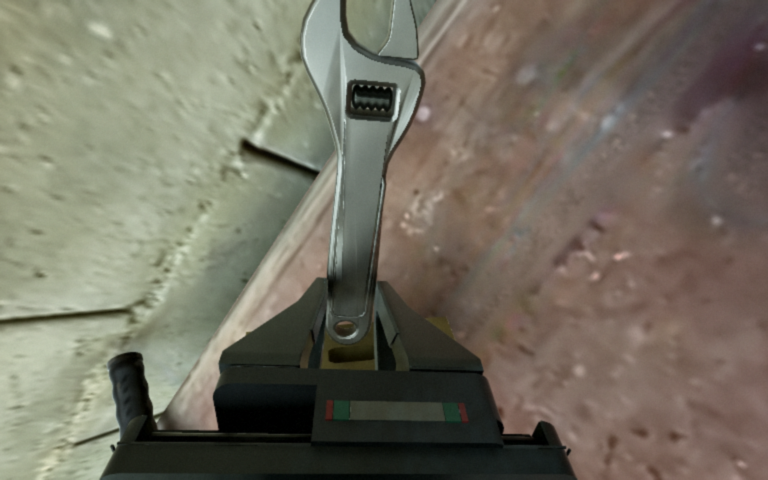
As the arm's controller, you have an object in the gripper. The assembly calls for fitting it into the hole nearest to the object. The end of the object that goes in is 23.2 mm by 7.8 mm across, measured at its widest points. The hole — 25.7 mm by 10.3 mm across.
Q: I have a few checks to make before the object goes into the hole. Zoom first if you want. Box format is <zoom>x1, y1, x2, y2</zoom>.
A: <zoom>250, 200, 440, 390</zoom>
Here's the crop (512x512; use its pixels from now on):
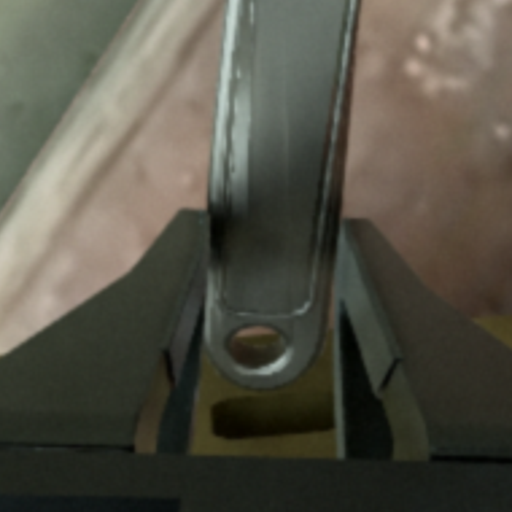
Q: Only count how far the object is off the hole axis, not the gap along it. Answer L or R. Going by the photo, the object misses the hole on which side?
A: L
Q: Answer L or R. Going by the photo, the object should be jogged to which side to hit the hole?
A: R
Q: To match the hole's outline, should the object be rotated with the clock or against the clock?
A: against
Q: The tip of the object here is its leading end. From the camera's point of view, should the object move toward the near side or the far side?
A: Toward the near side.
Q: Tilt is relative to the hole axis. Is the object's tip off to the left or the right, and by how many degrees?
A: The left, 4°
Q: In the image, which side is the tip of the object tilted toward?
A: Left
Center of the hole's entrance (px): [278, 414]
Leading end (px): [259, 382]
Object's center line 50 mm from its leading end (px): [279, 169]
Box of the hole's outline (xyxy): [210, 390, 345, 439]
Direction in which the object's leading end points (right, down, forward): [-0.12, 0.84, 0.53]
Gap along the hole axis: 7.5 mm
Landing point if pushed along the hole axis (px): [259, 409]
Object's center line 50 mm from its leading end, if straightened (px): [256, 172]
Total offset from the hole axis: 3.8 mm
